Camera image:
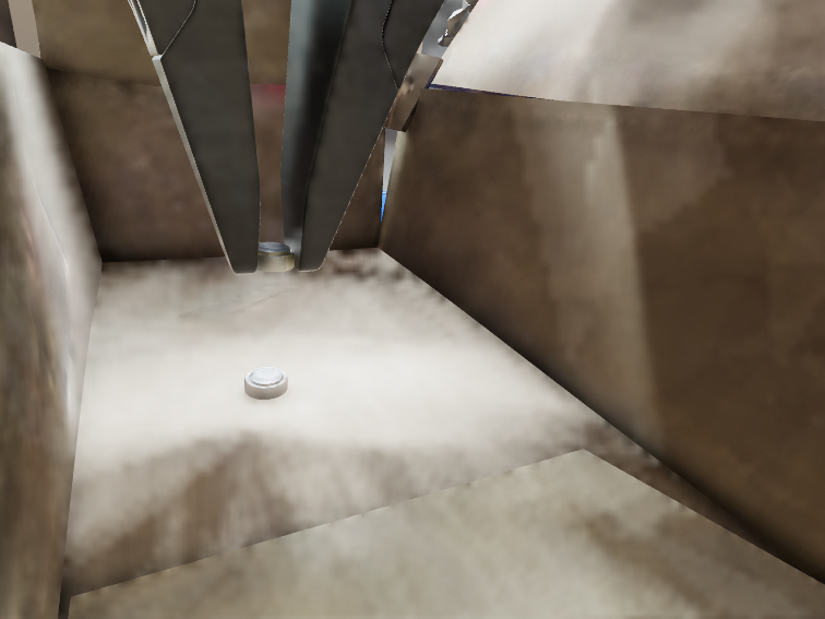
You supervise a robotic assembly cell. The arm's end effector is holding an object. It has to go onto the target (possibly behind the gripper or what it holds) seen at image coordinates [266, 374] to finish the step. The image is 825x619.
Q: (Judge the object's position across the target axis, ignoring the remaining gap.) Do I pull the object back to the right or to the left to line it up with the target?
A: left
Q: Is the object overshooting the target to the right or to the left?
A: right
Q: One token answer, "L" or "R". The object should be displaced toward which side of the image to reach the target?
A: L
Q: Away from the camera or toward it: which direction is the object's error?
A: Toward the camera.
